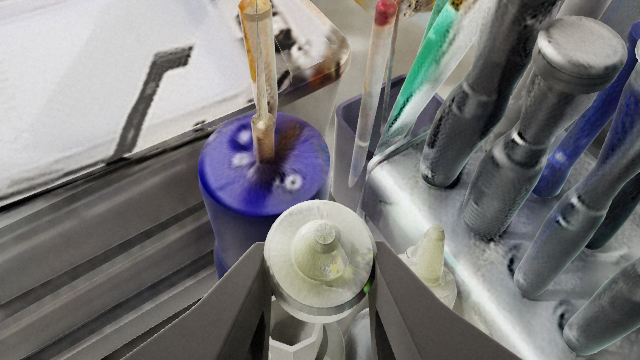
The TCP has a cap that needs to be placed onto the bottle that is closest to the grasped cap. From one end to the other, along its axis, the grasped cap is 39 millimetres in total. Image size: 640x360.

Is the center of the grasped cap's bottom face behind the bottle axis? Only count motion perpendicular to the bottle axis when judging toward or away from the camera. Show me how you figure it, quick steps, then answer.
Lower end at (317, 273), bottle at (290, 319)
Gap along the axis ≈ 32.6 mm
Pushed straight on, it lands at (316, 321)
Its miss has a component of 3.5 px toward the viewer
Scale that way ≈ 3.5 px/mm
Offset = 3.5 / 3.5 = 1.0 mm
=> No
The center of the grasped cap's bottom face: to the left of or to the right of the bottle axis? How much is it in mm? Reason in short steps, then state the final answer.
Lower end at (317, 273), bottle at (290, 319)
Gap along the axis ≈ 32.6 mm
Pushed straight on, it lands at (316, 321)
Its miss has a component of 26.1 px to the right
Scale that way ≈ 3.58 px/mm
Offset = 26.1 / 3.58 = 7.3 mm
=> Right, 7.3 mm
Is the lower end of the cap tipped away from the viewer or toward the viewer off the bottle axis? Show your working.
Lower end at (317, 273)
30 mm back along its center line: (319, 243)
If it were straight, that would be at (318, 205)
The difference has a component of 35.2 px toward the viewer
At about 4.9 px/mm, that's 35.2 / 4.9 = 7.2 mm
Its rear end leans asin(7.2 / 30) = 14° that way, so its lower end points away from the viewer
=> Away
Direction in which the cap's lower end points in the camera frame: [-0.01, 0.34, 0.94]
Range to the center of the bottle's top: 15.5 cm
